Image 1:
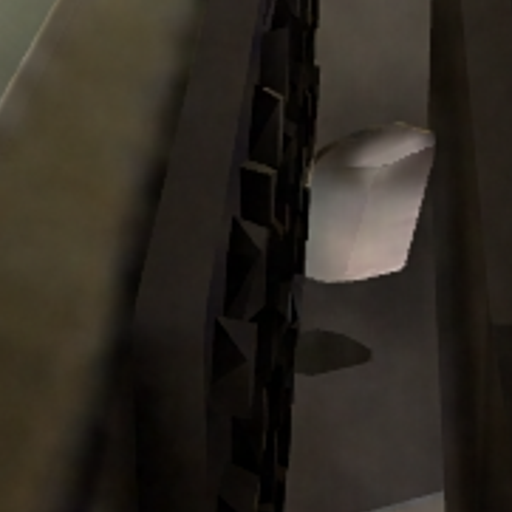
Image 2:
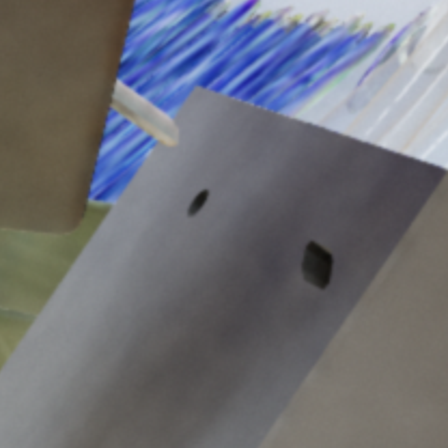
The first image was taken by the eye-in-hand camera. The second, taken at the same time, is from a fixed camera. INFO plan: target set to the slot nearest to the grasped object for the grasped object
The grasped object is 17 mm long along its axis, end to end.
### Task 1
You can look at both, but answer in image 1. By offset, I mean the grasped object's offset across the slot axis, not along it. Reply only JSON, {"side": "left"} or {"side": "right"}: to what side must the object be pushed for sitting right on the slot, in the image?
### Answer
{"side": "left"}
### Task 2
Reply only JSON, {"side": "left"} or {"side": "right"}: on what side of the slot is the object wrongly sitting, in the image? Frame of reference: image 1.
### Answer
{"side": "right"}
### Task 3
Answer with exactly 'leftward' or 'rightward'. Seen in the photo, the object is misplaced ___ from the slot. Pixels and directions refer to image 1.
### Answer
rightward
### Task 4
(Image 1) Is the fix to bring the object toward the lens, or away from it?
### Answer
Away from the lens, 2 mm.
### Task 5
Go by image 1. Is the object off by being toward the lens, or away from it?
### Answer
Toward the lens, 2 mm.
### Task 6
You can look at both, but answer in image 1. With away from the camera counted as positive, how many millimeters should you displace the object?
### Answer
2 mm
